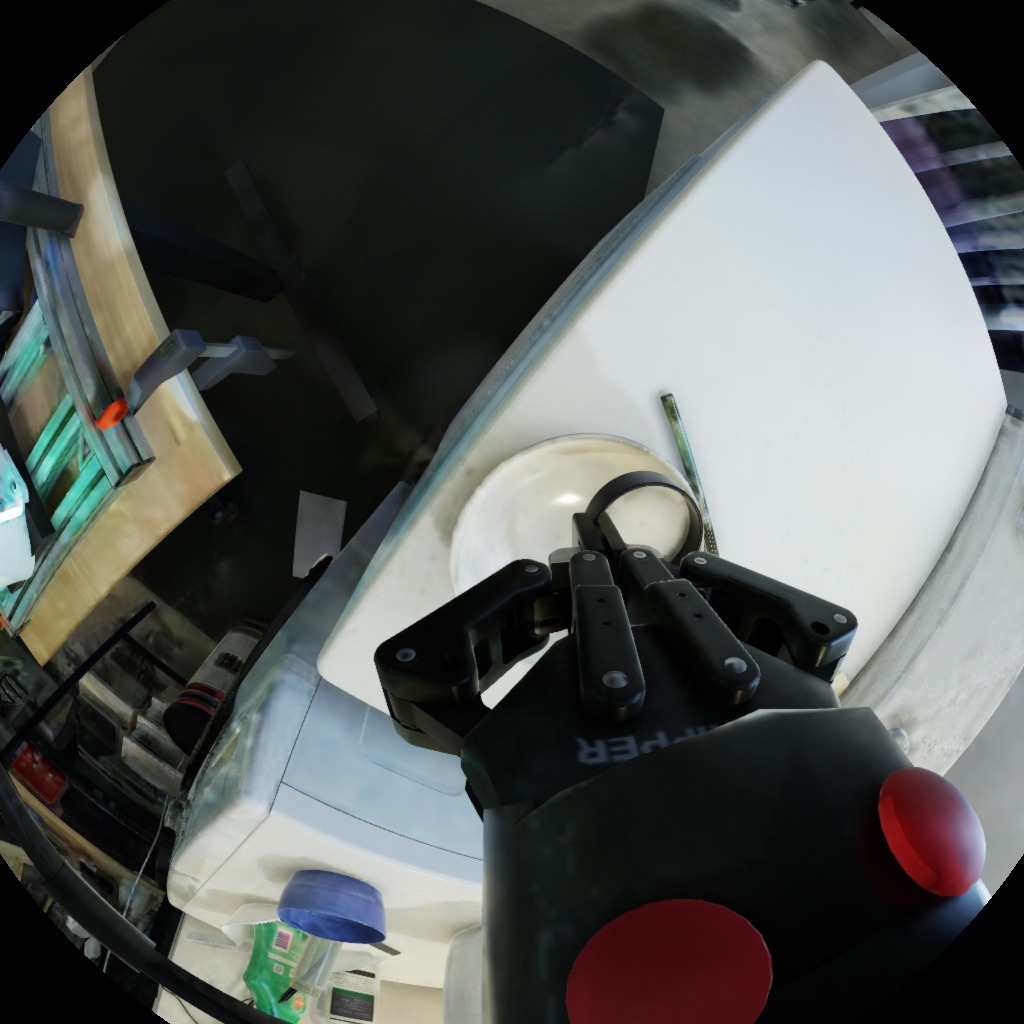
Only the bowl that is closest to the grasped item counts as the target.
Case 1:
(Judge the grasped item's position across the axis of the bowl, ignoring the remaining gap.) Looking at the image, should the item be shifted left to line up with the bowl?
Yes
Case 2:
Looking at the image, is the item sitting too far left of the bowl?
No
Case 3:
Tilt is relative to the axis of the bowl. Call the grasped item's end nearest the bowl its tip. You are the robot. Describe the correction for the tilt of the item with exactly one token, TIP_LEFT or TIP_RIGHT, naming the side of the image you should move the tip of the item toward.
TIP_LEFT
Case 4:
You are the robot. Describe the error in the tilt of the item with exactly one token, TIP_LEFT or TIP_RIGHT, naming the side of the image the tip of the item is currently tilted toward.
TIP_RIGHT
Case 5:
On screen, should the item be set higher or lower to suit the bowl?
lower
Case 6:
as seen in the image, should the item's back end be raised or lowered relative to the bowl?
it should be raised.
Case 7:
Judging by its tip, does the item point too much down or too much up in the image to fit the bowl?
up
